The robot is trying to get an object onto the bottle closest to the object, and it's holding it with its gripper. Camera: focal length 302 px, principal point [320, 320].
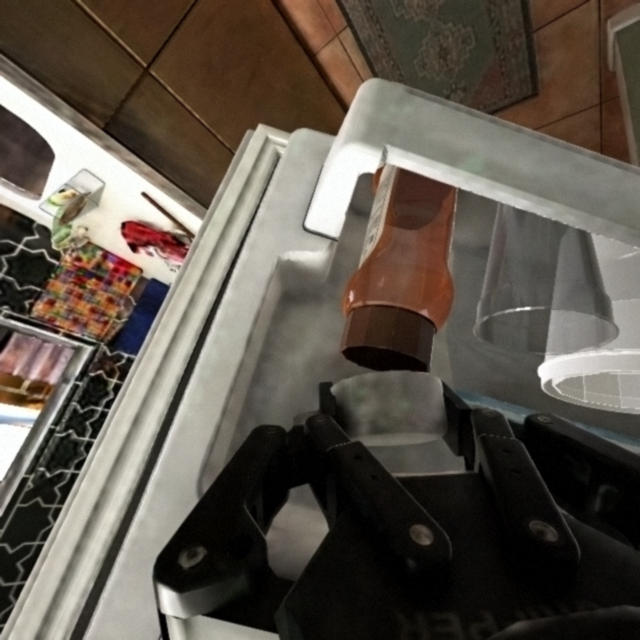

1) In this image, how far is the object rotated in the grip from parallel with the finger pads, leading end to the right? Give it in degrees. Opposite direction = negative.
0.7
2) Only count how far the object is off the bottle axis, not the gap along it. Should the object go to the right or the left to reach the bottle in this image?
The left
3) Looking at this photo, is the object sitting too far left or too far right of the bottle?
It's sitting too far right.
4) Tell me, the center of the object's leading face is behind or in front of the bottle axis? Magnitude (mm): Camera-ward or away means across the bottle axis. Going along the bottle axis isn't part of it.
in front, 2.7 mm
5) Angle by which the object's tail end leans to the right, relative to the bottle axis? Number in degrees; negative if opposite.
16.4
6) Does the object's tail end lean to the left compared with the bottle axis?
no
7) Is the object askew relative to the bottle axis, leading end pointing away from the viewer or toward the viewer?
away
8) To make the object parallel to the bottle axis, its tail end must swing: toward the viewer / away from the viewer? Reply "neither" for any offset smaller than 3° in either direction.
away
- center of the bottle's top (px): [382, 361]
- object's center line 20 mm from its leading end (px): [389, 430]
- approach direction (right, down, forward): [0.24, -0.90, 0.35]
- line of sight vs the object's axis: 74.3°
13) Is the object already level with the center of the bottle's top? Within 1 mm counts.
no
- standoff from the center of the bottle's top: 14.2 mm
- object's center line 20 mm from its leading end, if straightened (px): [376, 430]
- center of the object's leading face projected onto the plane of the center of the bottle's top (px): [388, 361]
